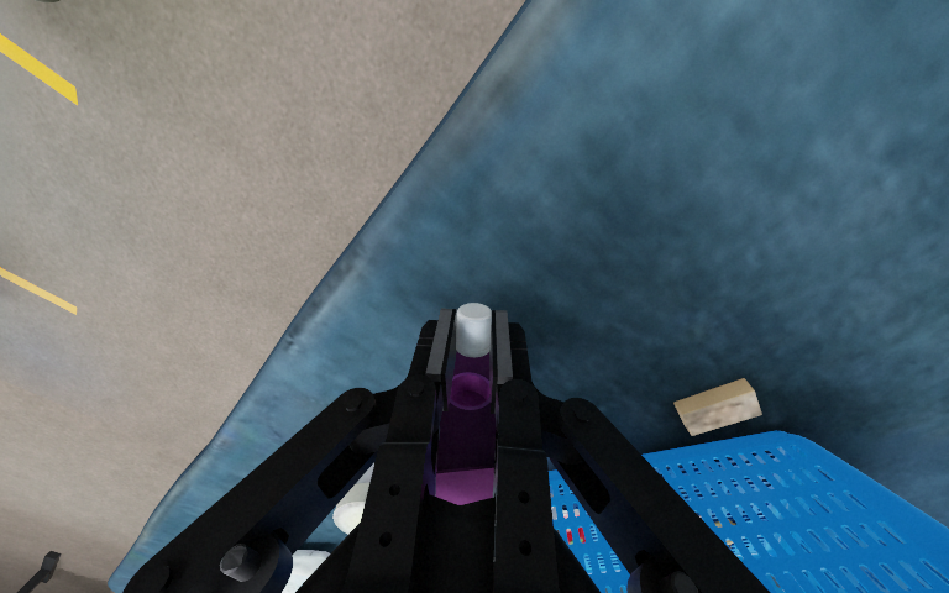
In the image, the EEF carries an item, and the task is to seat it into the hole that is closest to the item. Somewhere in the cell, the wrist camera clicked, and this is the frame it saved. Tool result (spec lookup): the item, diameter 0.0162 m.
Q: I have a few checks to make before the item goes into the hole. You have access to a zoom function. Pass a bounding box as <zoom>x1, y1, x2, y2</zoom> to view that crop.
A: <zoom>370, 250, 550, 430</zoom>
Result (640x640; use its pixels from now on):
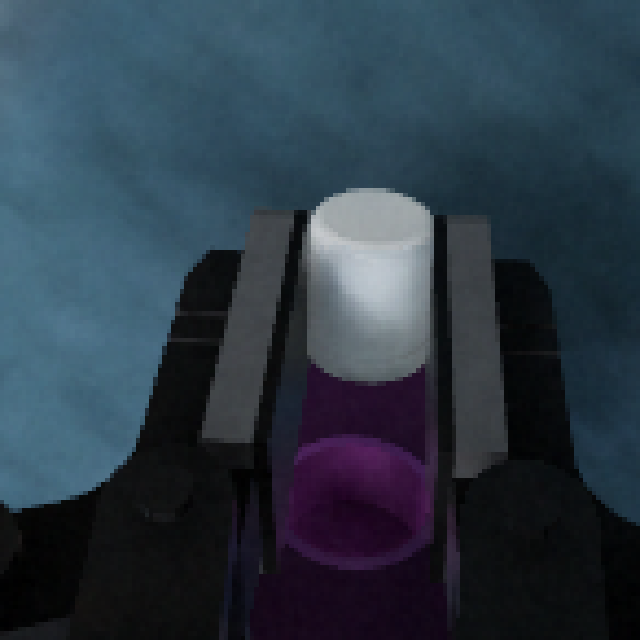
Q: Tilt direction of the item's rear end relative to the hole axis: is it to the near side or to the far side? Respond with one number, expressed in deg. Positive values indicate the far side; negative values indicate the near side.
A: +0.9
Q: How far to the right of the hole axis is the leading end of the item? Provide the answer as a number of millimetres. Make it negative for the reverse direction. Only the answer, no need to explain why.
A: 0
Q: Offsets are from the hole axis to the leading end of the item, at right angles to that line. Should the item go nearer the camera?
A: Yes
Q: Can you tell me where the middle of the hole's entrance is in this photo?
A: (354, 497)
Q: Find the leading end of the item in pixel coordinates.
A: (368, 342)
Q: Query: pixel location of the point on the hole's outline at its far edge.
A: (358, 444)
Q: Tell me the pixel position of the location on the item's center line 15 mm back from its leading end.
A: (372, 242)
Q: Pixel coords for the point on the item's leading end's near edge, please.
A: (364, 384)
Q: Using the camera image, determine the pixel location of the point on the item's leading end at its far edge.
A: (370, 304)
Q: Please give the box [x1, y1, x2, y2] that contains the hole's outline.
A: [280, 444, 428, 557]
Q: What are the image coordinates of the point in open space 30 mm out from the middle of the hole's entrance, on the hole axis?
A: (368, 322)
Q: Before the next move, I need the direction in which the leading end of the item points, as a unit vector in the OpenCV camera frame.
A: [-0.04, 0.88, 0.48]
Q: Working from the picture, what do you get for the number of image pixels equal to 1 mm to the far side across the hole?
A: 5.6
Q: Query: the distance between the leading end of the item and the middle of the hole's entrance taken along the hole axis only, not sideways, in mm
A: 25 mm
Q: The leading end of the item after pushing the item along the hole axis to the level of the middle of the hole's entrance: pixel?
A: (356, 484)
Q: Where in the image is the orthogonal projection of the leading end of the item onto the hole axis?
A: (365, 355)
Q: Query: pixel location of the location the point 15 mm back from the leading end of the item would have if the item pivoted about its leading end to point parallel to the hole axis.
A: (375, 244)
